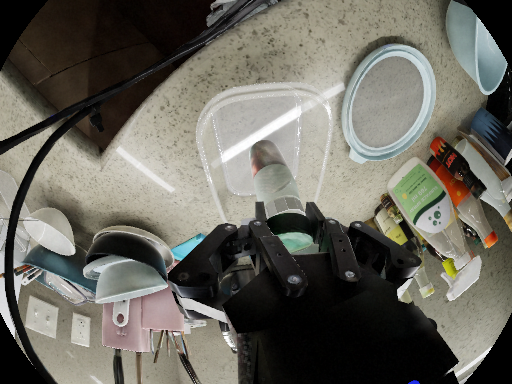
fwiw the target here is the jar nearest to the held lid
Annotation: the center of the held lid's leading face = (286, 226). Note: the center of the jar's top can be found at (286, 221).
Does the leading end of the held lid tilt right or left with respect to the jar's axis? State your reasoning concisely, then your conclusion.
Leading end at (286, 226)
10 mm back along its center line: (287, 236)
If it were straight, that would be at (289, 236)
The difference has a component of 2.0 px left
At about 1.22 px/mm, that's 2.0 / 1.22 = 1.6 mm
Its tail end leans asin(1.6 / 10) = 9° that way, so its leading end points right
=> right
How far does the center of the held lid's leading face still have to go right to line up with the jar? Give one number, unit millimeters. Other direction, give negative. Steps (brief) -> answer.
Leading end at (286, 226), jar at (286, 221)
Gap along the axis ≈ 6.0 mm
Pushed straight on, it lands at (284, 220)
Its miss has a component of 1.6 px left
Scale that way ≈ 1.15 px/mm
Offset = 1.6 / 1.15 = 1.4 mm
=> 1.4
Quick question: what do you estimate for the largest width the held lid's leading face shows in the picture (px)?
48 px
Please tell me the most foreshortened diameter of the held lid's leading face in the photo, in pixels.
25 px
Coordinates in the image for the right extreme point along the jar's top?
(306, 215)
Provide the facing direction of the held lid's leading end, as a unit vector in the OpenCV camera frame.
[-0.01, -0.76, 0.65]
